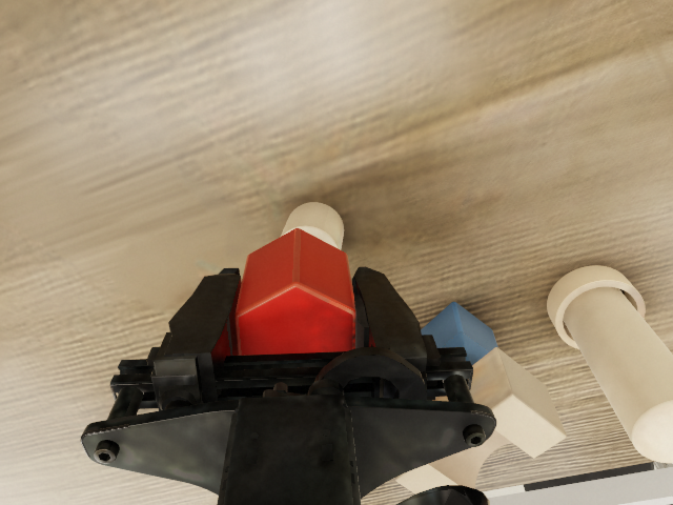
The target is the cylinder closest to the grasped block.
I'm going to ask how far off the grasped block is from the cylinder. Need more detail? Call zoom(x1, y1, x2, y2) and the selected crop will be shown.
zoom(190, 170, 420, 400)
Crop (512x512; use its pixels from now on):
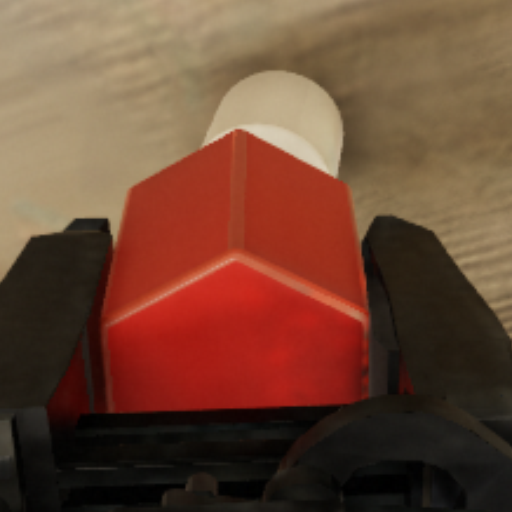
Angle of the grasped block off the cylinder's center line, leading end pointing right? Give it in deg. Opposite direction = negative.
-8
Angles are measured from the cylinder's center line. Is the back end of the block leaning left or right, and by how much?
Right, 8°
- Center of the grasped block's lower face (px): (241,240)
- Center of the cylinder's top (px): (261,190)
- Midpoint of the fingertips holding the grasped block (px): (239,279)
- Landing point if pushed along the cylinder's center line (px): (262,173)
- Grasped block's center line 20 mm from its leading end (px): (240,306)
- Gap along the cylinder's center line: 27 mm
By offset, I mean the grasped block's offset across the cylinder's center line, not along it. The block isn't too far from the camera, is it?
No, it isn't.
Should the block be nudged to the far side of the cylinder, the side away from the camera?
Yes
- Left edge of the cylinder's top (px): (190,169)
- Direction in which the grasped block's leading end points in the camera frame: [-0.06, -0.47, 0.88]
